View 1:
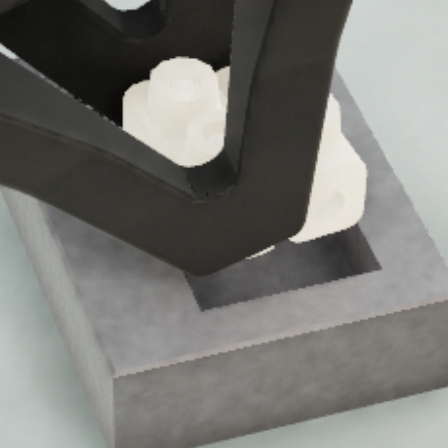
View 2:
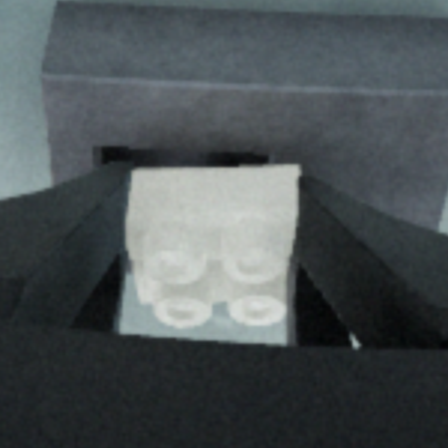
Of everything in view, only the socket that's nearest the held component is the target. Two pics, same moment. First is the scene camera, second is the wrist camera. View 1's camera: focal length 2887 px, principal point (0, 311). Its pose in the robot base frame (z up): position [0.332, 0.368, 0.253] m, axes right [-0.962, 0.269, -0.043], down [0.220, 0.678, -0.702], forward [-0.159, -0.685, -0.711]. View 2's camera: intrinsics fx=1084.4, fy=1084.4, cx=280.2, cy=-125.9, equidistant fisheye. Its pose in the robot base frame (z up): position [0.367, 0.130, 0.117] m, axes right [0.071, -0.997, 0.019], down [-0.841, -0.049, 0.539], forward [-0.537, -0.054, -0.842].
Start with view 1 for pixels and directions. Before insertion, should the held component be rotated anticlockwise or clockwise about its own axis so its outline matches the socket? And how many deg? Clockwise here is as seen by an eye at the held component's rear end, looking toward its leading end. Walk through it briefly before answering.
Across its leading end, its midline runs from (162, 208) to (316, 162)
Matched to the socket, that would run from (159, 202) to (320, 168)
So it's rolled about 6° anticlockwise
So: clockwise, 6°
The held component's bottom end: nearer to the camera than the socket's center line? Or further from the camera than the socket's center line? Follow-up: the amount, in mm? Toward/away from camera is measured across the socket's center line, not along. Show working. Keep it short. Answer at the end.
View 1: leading end at (240, 185), socket at (256, 219)
View 2: leading end at (218, 208), socket at (182, 202)
Let g be the gap along the axis, d the offset away from view 1's camera, and s the offset to the right in view 1
s ≈ -2.1 mm
In view 1 it looks 4.1 mm out along the axis: 0.72 g + 0.69 d = 4.1
In view 2 it looks 5.3 mm across the axis (right is positive): 0.95 d - 0.31 s = 5.3
Solving: g = 1.0 mm, d = 4.9 mm
So: further, 4.9 mm
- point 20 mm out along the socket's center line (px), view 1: (260, 92)
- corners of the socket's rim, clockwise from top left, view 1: (136, 171), (309, 133), (382, 269), (201, 311)
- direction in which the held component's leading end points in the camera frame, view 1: [0.03, 0.70, 0.71]
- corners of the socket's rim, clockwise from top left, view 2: (92, 145), (274, 154), (264, 251), (99, 243)
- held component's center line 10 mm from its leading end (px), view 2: (217, 263)
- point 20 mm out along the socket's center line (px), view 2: (175, 315)
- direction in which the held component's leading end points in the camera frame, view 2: [-0.02, -0.55, 0.83]
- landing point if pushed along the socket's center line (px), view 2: (218, 202)
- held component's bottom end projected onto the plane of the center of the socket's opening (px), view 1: (240, 191)
